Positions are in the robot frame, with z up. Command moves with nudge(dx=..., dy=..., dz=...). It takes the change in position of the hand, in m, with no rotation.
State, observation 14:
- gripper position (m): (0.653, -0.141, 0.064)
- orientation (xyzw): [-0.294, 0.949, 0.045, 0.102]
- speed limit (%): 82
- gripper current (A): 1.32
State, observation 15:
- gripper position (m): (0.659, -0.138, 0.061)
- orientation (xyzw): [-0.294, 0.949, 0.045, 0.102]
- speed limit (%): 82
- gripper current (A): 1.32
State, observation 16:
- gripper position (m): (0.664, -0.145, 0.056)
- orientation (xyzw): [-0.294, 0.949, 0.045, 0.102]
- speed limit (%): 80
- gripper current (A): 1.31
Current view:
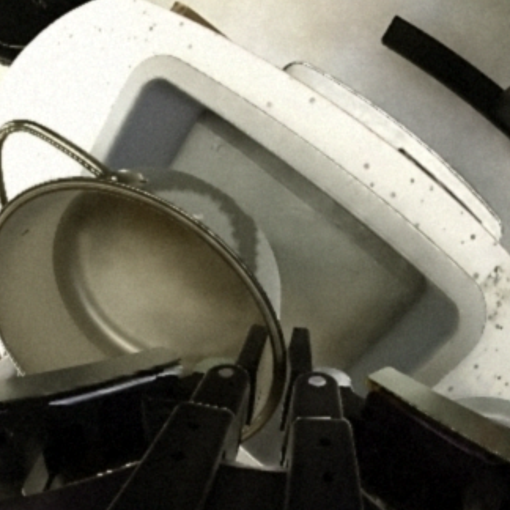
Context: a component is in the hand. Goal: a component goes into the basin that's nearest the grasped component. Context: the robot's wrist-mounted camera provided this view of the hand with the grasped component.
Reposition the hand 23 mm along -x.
nudge(dx=-0.023, dy=0.000, dz=0.000)
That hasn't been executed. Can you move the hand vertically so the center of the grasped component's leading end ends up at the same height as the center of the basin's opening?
nudge(dx=0.000, dy=0.000, dz=-0.030)
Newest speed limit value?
80%
